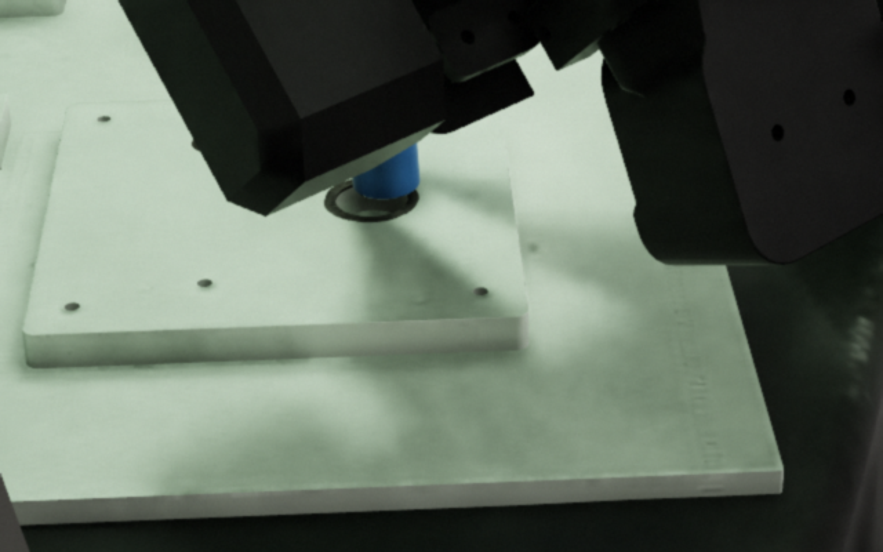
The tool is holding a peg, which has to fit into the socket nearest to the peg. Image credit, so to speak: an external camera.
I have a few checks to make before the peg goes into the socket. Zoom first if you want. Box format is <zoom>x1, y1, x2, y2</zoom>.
<zoom>300, 110, 460, 270</zoom>
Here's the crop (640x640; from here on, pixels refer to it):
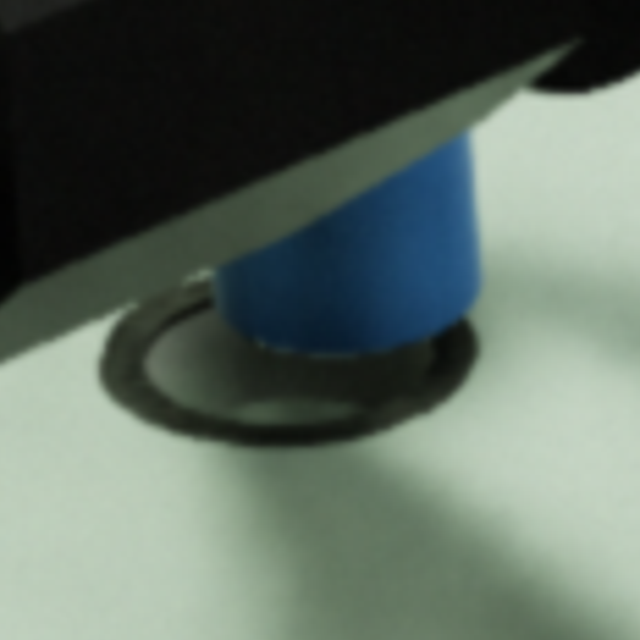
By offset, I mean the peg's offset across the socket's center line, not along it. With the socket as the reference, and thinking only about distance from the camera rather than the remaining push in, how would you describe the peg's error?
Further from the camera than the target
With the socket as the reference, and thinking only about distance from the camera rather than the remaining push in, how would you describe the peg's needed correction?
Closer to the camera
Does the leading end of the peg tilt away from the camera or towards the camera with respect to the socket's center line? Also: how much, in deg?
towards, 1°
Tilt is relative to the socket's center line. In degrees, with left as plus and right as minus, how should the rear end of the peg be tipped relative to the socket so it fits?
-3°
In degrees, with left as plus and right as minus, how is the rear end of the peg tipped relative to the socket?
+3°
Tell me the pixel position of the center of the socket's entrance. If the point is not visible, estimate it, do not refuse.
(289,353)
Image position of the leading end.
(349,296)
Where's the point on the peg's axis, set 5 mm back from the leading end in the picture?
(342,221)
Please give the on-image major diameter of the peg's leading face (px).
268 px
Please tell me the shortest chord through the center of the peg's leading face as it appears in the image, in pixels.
125 px
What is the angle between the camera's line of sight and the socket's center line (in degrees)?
61°
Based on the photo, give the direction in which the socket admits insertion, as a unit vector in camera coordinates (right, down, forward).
[0.02, 0.86, 0.52]
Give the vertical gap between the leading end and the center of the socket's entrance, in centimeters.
0.21 cm
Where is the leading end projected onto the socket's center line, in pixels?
(287,322)
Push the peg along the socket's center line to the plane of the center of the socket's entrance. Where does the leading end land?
(350,327)
